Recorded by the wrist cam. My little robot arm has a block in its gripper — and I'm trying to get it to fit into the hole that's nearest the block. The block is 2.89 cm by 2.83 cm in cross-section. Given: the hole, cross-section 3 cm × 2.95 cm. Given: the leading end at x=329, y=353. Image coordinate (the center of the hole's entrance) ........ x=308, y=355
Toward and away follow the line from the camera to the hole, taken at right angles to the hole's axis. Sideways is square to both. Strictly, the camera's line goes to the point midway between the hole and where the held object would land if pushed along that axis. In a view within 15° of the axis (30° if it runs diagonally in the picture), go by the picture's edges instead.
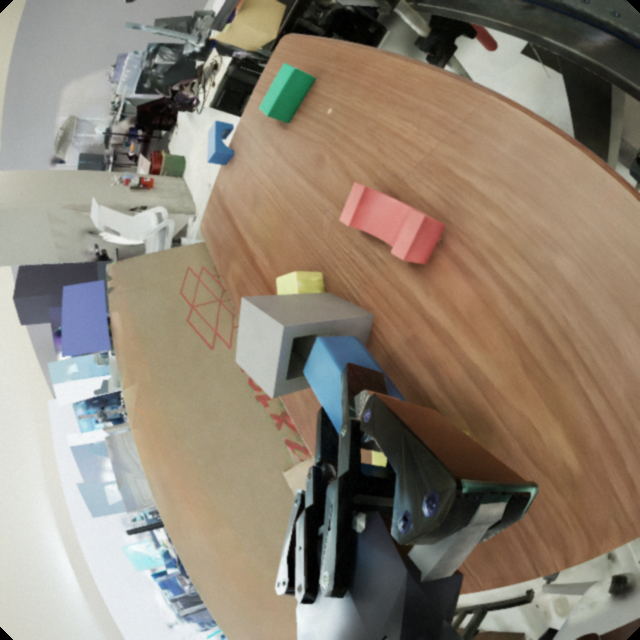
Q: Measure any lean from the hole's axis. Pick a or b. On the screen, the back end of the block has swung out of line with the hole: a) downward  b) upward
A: a
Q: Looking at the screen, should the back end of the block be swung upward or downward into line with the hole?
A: upward
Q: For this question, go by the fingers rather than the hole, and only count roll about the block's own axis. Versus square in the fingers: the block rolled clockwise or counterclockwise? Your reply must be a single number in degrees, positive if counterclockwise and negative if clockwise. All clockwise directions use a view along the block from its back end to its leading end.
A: 2
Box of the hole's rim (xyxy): [285, 331, 330, 380]
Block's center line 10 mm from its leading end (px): x=336, y=364
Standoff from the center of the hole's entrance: 11.3 mm
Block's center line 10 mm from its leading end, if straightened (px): x=340, y=360
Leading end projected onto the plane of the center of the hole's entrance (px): x=317, y=345
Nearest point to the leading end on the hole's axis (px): x=320, y=364
